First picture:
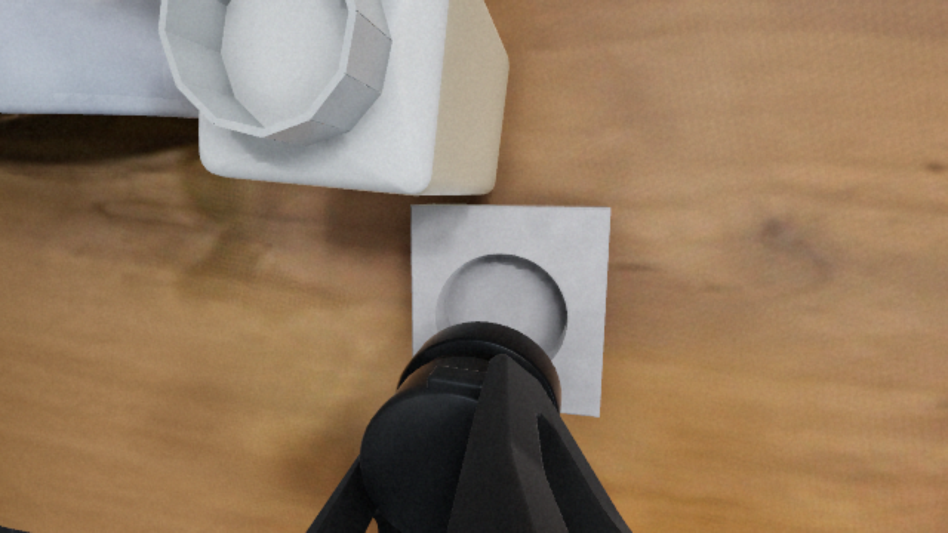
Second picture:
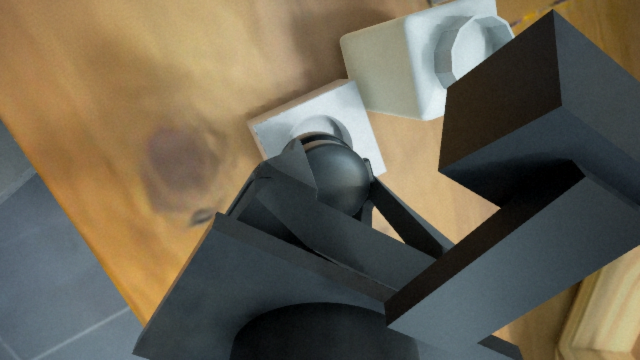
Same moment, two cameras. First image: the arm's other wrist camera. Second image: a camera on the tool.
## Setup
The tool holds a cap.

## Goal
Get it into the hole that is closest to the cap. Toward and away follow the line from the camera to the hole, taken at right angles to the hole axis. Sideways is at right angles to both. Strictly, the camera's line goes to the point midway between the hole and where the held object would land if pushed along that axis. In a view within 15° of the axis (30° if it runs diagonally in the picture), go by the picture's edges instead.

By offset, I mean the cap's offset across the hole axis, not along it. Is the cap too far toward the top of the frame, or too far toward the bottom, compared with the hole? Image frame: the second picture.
Too far toward the bottom
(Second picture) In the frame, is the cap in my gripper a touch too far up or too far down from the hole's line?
down
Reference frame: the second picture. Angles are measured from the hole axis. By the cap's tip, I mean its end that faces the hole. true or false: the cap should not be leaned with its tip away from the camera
true
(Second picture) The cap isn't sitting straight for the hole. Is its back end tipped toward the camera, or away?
Toward
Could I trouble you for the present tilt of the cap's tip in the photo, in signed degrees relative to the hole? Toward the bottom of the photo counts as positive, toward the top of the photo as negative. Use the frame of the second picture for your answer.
-6°
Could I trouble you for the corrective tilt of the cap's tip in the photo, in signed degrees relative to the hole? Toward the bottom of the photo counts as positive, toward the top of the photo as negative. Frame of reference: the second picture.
+6°
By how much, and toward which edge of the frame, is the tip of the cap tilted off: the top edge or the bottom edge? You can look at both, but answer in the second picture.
6° toward the top edge
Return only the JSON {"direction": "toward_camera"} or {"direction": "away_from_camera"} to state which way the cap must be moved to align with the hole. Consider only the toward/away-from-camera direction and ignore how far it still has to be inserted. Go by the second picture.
{"direction": "away_from_camera"}
